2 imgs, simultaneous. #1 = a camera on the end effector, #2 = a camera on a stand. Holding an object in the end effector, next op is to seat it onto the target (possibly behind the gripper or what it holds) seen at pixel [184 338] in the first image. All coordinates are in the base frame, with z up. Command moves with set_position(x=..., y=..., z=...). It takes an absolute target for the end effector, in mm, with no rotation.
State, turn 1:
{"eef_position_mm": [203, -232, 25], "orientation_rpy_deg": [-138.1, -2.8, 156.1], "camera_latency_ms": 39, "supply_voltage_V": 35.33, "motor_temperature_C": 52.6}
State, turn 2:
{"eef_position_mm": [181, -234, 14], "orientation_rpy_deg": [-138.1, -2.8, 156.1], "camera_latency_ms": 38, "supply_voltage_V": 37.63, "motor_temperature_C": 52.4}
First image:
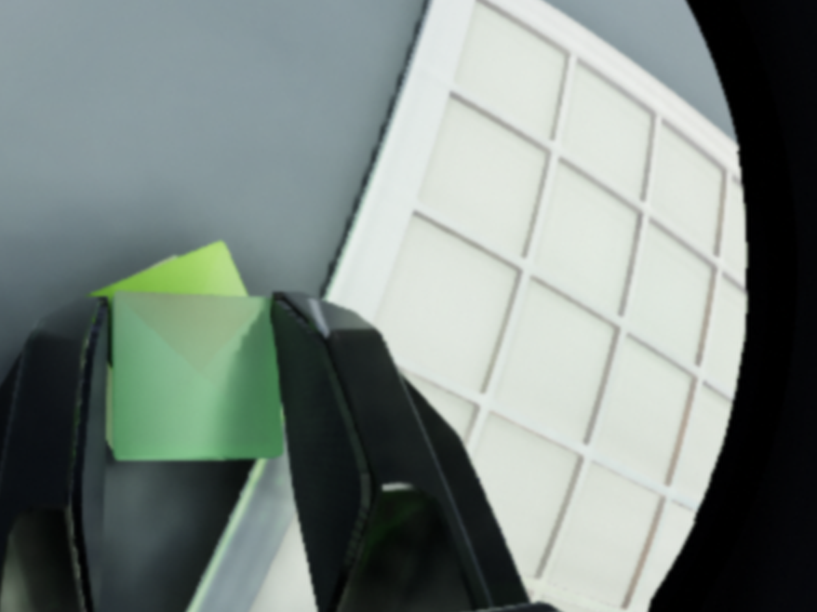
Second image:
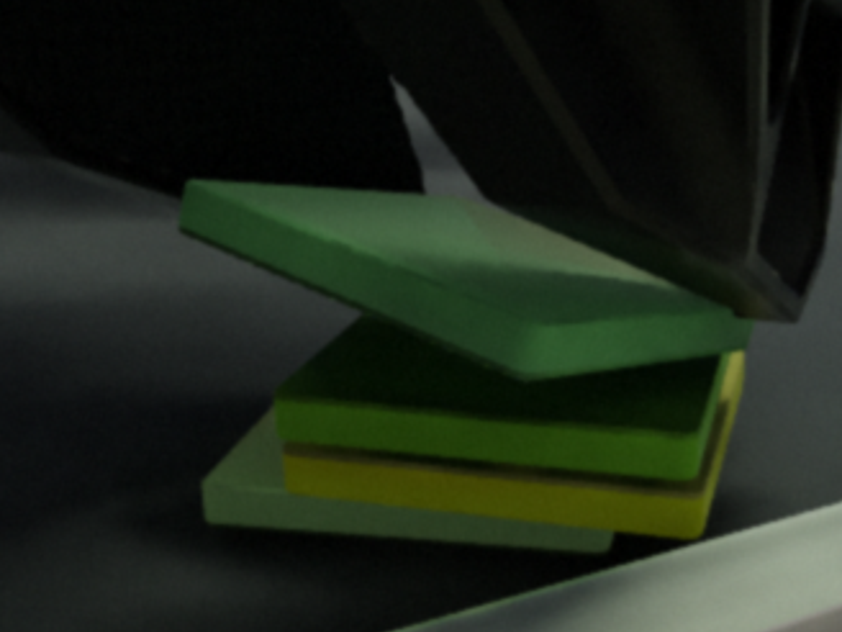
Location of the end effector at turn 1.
[203, -232, 25]

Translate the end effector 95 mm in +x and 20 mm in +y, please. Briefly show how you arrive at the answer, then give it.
Now at [181, -234, 14]
Move by [95, 20, 0]
x: 181 + 95 = 276
y: -234 + 20 = -214
z: 14 + 0 = 14
So: set_position(x=276, y=-214, z=14)
